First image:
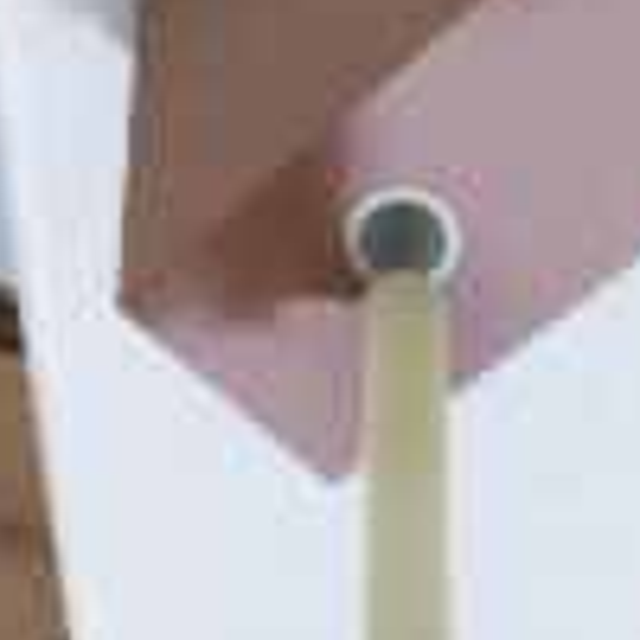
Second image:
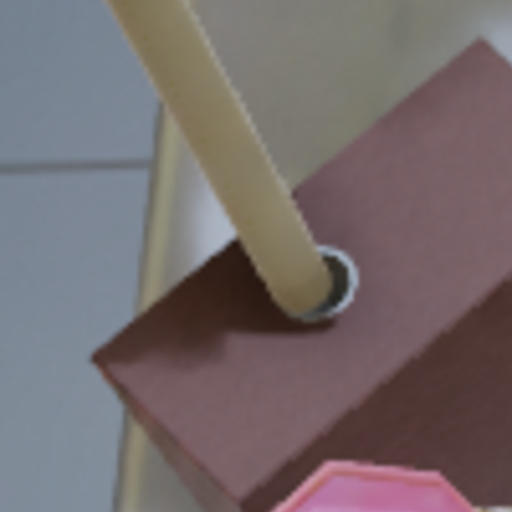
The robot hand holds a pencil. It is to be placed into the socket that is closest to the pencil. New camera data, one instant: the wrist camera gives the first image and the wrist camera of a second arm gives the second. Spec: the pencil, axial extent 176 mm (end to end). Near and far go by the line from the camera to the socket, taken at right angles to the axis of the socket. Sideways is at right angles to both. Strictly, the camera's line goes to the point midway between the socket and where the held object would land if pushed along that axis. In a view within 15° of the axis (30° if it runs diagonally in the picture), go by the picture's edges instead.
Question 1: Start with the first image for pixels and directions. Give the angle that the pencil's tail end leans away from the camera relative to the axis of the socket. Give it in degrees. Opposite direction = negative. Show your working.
If it were straight, the pencil would be seen about 39° from end-on
It's seen about 35° from end-on
Its tail end leans 39 - 35 = 4° toward the camera, so its leading end points away from the camera
Answer: -4
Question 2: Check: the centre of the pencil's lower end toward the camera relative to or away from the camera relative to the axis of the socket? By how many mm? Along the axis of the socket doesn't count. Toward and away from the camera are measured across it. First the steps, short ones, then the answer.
The first image: leading end at (404, 295), socket at (402, 241)
The second image: leading end at (306, 293), socket at (315, 284)
Let g be the gap along the axis, d the offset away from the first image's camera, and s the offset to the right in the first image
s ≈ 0.2 mm
In the first image it looks 4.5 mm out along the axis: 0.62 g + 0.78 d = 4.5
In the second image it looks -0.4 mm out along the axis: 0.6 g - 0.68 d - 0.42 s = -0.4
Solving: g = 3.2 mm, d = 3.3 mm
Answer: 3.3 mm away
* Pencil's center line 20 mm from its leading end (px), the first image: (406, 438)
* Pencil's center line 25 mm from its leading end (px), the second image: (235, 164)
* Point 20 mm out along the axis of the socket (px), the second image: (257, 192)
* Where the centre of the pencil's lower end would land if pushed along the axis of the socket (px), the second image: (314, 307)
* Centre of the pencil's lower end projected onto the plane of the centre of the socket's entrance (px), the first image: (404, 272)
